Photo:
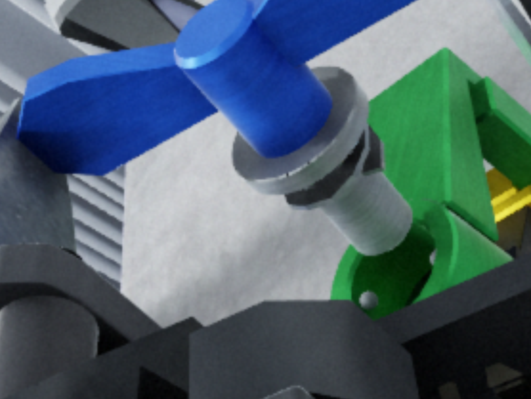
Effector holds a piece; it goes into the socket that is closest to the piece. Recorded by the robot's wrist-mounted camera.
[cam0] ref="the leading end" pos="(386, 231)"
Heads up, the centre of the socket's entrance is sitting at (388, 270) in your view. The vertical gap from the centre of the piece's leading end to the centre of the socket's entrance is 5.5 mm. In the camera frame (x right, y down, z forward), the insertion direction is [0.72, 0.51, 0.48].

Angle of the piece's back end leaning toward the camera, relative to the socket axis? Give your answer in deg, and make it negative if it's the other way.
5
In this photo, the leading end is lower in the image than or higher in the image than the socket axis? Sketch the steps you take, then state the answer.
Leading end at (386, 231), socket at (388, 270)
Gap along the axis ≈ 5.5 mm
Pushed straight in, it lands at (406, 246)
Its miss has a component of 29.8 px up in the image
Scale that way ≈ 5.62 px/mm
Offset = 29.8 / 5.62 = 5.3 mm
So: Higher
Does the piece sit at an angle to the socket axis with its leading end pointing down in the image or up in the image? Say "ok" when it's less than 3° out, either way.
Down
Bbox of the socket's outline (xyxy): [347, 220, 432, 322]
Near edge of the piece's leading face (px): (405, 245)
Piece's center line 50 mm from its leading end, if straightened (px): (169, 77)
